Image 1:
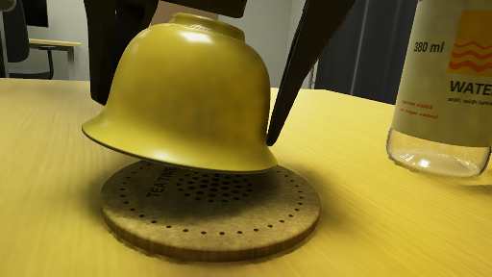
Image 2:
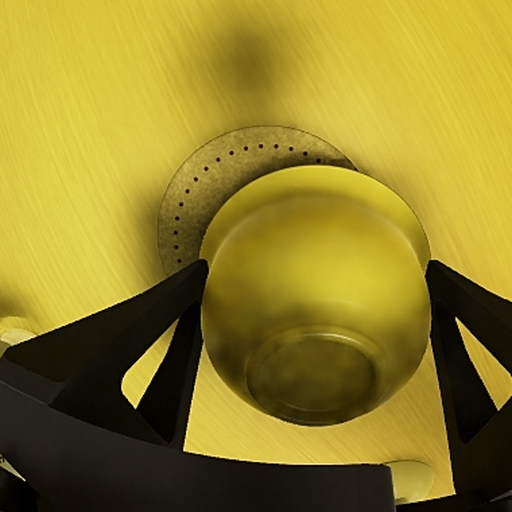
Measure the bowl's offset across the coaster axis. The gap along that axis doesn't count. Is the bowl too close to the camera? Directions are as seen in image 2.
No.
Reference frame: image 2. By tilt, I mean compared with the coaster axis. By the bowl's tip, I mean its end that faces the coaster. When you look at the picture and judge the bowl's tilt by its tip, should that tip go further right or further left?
The tip should go further left.
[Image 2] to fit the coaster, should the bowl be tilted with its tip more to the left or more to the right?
left
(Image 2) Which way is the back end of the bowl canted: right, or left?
It's canted left.
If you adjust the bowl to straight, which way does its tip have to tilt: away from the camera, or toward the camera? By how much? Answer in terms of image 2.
Away from the camera, 5 degrees
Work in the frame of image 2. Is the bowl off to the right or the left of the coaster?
It's off to the right.
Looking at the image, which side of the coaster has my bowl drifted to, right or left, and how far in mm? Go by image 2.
Right, 14.3 mm
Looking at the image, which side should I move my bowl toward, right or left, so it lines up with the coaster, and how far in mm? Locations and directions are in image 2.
Left, 14.3 mm
